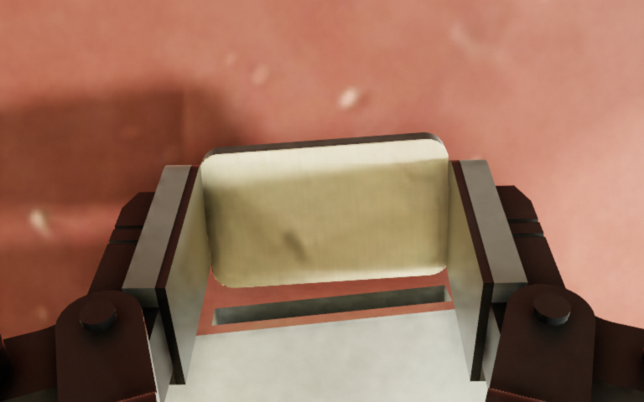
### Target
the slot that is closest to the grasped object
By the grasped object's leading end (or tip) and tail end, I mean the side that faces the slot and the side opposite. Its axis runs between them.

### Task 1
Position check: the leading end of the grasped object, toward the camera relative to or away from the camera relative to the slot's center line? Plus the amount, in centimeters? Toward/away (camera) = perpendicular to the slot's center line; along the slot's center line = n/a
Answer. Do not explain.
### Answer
toward, 0.17 cm

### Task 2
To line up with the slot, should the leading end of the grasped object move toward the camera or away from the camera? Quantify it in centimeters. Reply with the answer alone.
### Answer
away, 0.17 cm

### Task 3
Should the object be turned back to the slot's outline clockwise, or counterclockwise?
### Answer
counterclockwise

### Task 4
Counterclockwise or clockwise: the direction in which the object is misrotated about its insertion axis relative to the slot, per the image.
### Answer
clockwise

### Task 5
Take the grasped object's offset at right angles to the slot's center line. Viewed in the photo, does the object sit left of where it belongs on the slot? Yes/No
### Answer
No

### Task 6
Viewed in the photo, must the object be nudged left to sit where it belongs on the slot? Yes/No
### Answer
Yes
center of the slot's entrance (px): (331, 304)
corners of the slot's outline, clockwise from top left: (214, 308), (444, 285), (452, 300), (211, 325)
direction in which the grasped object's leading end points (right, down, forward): [0.08, 0.93, 0.37]
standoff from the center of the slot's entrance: 0.75 cm
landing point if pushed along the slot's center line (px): (334, 308)
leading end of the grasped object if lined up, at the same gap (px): (328, 272)
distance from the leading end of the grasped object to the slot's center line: 0.18 cm
